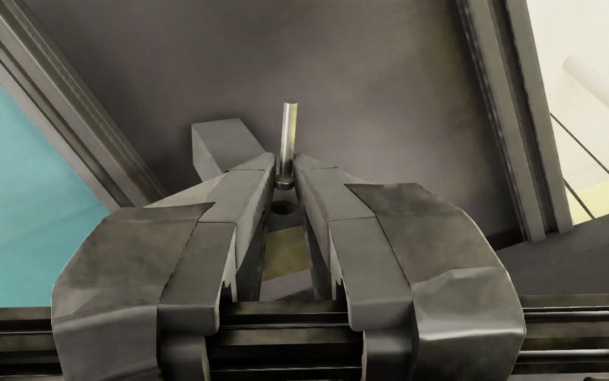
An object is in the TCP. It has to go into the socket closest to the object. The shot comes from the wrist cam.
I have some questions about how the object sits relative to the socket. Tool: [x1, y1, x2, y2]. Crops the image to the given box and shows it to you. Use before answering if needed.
[190, 80, 360, 250]
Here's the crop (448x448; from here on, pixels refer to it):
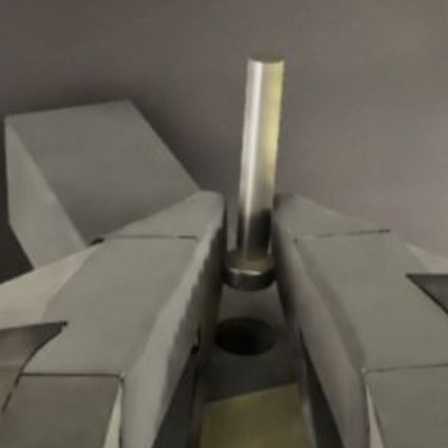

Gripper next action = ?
Swing the object's rear end 5° towards the camera, pivoting on its leading end. Shift the object 2.7 mm away from the camera. Then guide it straight in.
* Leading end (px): [247, 279]
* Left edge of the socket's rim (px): [211, 333]
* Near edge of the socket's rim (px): [243, 355]
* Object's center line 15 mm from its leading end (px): [255, 168]
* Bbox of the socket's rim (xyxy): [211, 316, 277, 356]
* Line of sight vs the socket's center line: 54°
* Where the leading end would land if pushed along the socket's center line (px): [242, 348]
